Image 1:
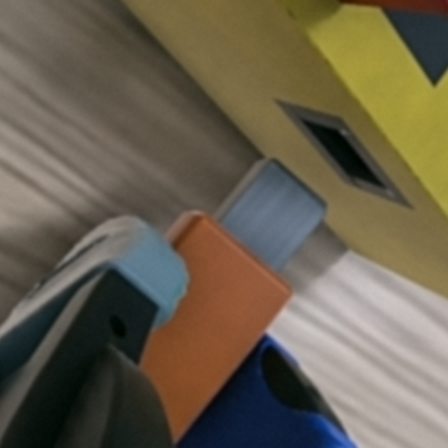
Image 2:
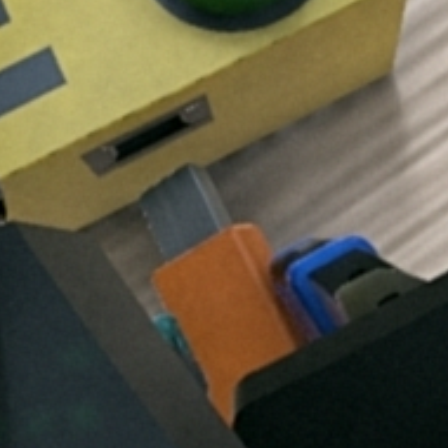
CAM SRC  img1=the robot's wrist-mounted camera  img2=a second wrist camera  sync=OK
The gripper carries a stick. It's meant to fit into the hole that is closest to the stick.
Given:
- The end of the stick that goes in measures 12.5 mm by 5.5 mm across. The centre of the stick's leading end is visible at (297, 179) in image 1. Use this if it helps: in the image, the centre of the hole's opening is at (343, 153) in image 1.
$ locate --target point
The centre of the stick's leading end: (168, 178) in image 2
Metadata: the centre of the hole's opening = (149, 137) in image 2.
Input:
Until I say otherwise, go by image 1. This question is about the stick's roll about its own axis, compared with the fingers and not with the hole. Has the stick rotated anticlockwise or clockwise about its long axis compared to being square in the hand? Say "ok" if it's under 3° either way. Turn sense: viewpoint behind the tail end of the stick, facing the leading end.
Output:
Anticlockwise
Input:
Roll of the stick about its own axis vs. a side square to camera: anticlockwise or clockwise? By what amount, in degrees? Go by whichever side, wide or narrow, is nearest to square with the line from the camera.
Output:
Clockwise, 17°
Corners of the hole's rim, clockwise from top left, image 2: (107, 149), (183, 111), (189, 125), (116, 161)
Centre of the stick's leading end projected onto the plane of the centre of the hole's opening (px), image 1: (323, 146)
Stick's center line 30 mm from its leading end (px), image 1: (177, 325)
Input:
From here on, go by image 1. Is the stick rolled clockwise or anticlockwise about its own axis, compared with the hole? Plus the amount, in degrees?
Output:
Anticlockwise, 27°
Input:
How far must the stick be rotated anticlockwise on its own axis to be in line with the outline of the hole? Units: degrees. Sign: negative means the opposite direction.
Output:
-27
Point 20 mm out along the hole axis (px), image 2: (198, 236)
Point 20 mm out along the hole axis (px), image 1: (266, 254)
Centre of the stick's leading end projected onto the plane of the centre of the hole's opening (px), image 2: (152, 145)
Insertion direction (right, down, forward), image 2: [-0.43, -0.83, 0.36]
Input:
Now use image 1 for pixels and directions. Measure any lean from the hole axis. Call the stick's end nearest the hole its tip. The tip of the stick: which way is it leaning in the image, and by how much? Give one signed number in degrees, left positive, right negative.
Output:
-2°
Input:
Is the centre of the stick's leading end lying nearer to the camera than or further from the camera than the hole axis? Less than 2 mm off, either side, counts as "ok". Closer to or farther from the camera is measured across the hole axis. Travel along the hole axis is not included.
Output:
Further
